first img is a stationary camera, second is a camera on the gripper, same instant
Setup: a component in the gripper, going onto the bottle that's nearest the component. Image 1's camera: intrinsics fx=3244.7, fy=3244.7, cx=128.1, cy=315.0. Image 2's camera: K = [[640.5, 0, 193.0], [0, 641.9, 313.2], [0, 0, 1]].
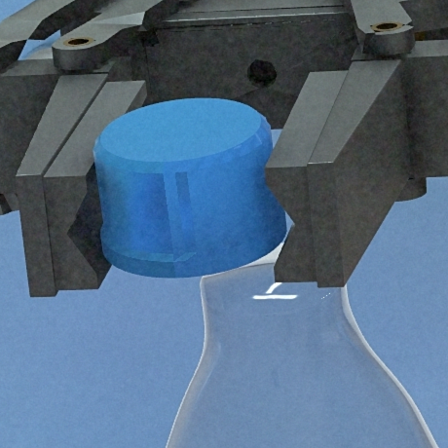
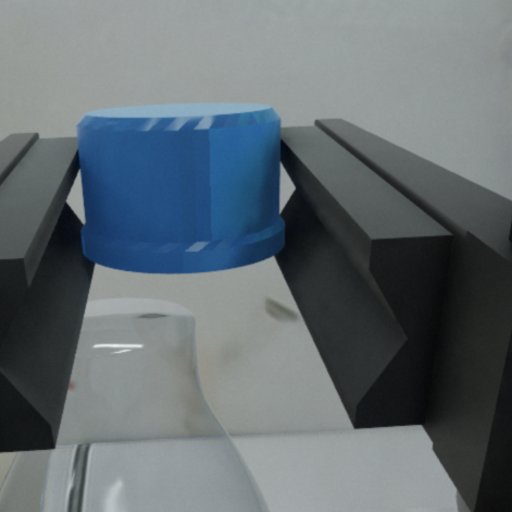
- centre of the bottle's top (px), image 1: x=272, y=276
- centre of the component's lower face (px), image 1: x=194, y=238
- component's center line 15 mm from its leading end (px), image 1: x=184, y=160
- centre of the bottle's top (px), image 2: x=114, y=321
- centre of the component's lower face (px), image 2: x=183, y=243
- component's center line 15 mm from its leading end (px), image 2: x=179, y=149
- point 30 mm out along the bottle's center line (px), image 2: x=98, y=126
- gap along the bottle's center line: 11.1 mm
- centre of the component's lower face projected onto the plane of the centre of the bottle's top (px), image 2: x=186, y=307
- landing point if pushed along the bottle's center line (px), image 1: x=202, y=293
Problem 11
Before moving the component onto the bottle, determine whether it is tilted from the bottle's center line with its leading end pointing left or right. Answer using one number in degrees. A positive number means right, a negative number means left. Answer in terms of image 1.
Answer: -1
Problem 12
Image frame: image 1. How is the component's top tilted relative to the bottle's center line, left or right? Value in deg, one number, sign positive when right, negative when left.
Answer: 1
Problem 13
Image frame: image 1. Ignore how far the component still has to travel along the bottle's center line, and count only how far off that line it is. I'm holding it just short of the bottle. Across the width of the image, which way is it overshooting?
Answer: To the left.
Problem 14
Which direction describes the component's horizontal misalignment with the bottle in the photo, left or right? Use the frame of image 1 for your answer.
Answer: Left
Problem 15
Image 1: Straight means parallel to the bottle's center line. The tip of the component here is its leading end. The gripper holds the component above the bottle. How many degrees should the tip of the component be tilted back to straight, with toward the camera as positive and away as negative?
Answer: -3°
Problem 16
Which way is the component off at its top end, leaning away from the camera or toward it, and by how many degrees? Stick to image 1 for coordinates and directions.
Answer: Away from the camera, 3°
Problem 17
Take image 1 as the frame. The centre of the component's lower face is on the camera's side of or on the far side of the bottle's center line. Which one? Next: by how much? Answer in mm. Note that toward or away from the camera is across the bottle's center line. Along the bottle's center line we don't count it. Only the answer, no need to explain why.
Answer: 2.6 mm to the camera's side
